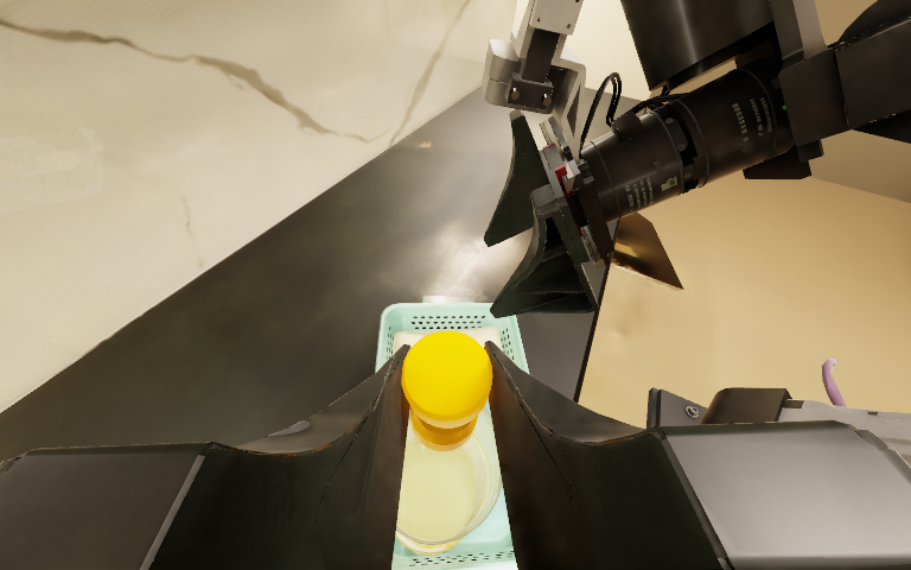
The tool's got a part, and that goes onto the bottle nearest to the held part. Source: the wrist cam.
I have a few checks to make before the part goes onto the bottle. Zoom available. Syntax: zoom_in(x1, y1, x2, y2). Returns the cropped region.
zoom_in(390, 320, 550, 480)
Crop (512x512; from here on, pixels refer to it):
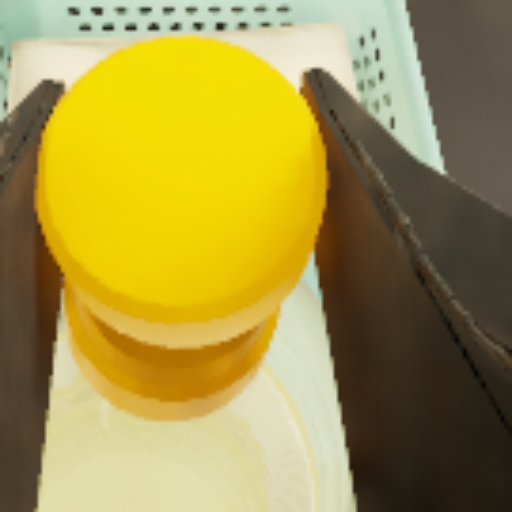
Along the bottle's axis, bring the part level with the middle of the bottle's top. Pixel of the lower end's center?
(175, 266)
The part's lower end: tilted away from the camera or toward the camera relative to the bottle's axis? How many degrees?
Away, 9.0 deg
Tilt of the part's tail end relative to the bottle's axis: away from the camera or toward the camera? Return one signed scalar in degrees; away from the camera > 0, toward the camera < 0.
-9.0
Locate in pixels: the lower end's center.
(184, 205)
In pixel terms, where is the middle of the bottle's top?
(176, 264)
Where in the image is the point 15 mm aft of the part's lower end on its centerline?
(180, 165)
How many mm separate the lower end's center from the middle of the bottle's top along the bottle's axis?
19.0 mm
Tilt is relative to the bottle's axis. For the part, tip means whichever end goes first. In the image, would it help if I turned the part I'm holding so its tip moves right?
No
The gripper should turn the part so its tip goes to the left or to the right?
So the tip goes to the left.
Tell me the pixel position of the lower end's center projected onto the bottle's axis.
(185, 203)
